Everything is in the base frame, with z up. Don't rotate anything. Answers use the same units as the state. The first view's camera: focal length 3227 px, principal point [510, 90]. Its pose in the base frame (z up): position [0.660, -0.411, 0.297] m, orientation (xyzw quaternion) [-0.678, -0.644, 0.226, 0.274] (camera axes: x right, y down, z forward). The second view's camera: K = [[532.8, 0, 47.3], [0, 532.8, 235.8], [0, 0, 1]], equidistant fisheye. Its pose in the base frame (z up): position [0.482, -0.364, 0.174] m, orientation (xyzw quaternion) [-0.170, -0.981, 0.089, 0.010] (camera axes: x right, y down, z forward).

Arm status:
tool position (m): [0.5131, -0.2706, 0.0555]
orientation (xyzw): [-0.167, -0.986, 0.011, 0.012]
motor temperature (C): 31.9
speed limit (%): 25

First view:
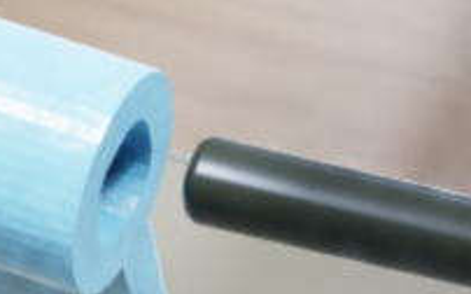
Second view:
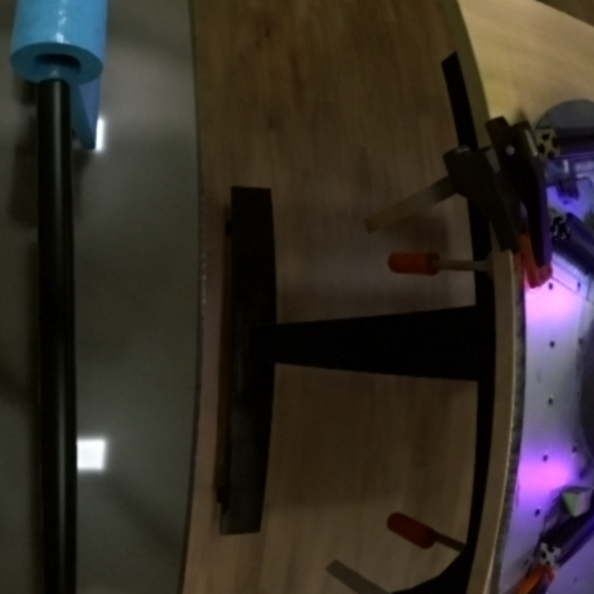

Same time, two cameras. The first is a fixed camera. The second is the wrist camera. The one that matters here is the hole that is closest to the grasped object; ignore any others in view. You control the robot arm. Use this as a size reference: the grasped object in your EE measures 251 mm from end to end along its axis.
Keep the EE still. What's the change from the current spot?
[0.0000, 0.0000, 0.0000]
